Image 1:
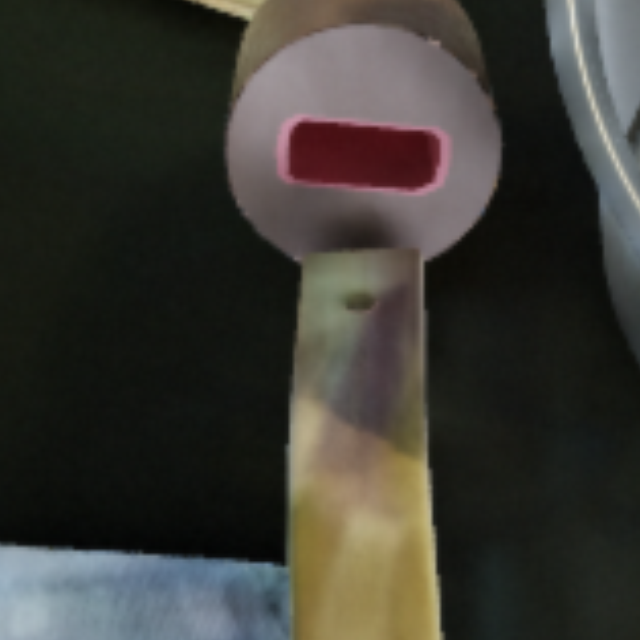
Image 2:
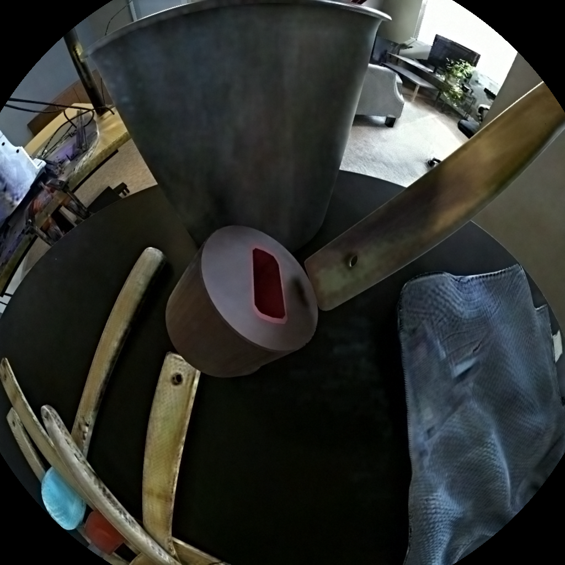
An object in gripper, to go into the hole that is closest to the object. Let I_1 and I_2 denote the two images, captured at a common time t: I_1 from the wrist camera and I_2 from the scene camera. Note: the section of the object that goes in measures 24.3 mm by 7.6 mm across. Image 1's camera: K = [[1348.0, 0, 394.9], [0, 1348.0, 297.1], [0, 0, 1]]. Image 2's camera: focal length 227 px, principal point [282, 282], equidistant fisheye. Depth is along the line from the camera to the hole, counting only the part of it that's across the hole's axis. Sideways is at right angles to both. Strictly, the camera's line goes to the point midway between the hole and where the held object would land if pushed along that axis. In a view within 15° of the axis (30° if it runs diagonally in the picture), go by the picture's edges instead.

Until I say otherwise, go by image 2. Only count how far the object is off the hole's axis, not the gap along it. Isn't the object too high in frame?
No

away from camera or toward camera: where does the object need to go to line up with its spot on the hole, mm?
toward camera, 15.9 mm

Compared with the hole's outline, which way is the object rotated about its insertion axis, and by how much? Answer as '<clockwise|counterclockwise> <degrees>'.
counterclockwise 10
